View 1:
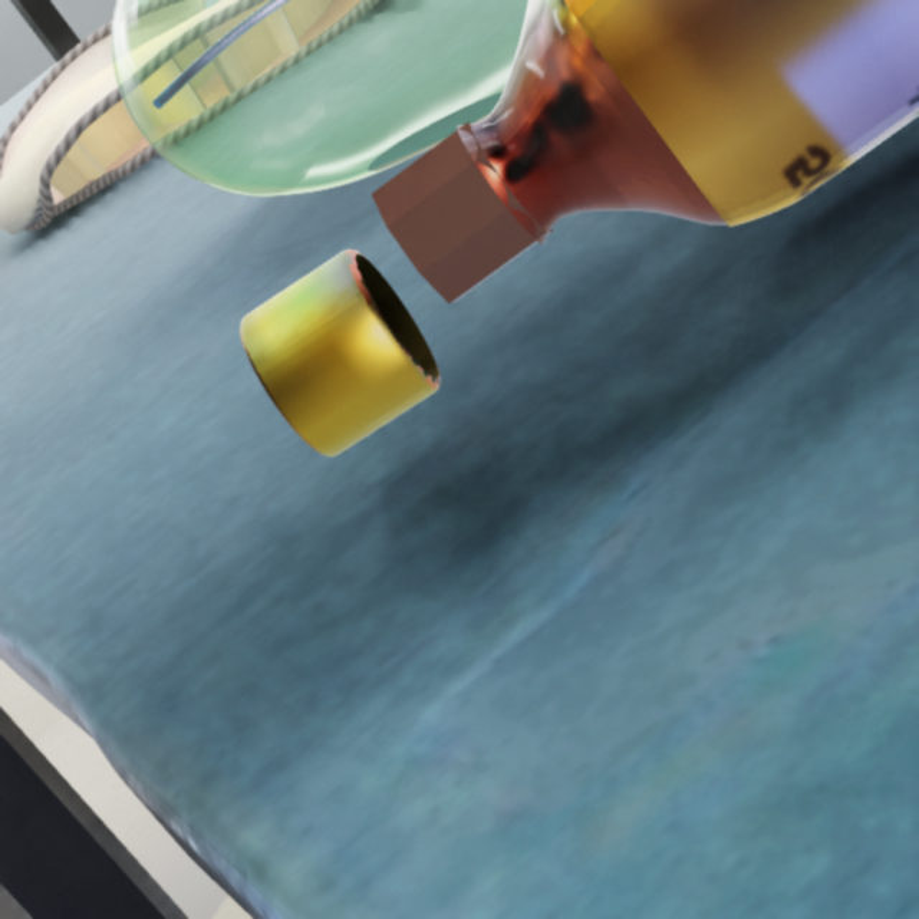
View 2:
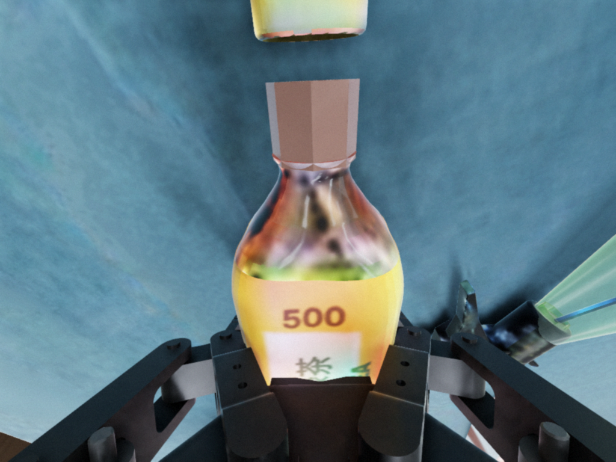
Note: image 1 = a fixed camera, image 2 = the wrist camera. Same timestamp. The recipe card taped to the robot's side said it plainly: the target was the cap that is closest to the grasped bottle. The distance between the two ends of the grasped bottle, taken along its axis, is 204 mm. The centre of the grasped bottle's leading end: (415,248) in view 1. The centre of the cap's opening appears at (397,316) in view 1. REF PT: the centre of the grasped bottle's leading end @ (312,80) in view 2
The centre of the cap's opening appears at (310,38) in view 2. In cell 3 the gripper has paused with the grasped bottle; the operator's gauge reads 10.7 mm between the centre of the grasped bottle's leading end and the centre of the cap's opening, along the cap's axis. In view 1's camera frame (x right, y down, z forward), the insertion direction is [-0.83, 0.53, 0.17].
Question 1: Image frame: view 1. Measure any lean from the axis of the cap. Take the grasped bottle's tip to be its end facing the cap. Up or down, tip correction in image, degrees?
Up 3.0°
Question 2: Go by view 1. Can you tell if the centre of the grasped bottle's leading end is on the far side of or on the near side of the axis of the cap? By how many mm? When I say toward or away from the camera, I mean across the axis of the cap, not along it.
2.8 mm to the near side
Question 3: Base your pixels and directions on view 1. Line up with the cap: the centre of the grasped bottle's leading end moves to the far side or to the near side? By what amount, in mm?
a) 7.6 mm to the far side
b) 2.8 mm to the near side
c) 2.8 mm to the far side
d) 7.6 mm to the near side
c
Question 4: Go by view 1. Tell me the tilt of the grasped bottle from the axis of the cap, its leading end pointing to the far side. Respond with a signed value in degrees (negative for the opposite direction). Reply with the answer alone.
1.6
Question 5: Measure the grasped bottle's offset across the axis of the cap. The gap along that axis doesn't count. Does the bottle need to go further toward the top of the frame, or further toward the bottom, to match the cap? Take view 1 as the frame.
Further toward the bottom
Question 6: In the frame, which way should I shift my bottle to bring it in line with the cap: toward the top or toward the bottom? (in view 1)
bottom
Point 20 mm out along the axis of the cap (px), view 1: (482,260)
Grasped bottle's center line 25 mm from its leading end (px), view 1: (519,171)
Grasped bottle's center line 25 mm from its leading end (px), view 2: (314,164)
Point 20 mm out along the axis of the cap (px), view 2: (312,109)
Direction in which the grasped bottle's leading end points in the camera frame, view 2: [-0.04, -0.87, -0.50]
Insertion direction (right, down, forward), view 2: [-0.05, -0.84, -0.55]
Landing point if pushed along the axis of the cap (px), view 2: (310,35)
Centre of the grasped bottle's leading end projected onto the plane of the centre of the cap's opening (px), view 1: (369,278)
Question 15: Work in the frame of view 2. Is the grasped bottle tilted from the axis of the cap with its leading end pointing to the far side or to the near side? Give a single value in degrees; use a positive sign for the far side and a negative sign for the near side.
3.3
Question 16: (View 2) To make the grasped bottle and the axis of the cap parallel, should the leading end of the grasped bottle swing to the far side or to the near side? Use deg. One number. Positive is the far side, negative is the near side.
-3.3
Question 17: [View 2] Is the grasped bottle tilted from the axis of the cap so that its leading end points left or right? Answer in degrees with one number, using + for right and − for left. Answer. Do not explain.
0.6
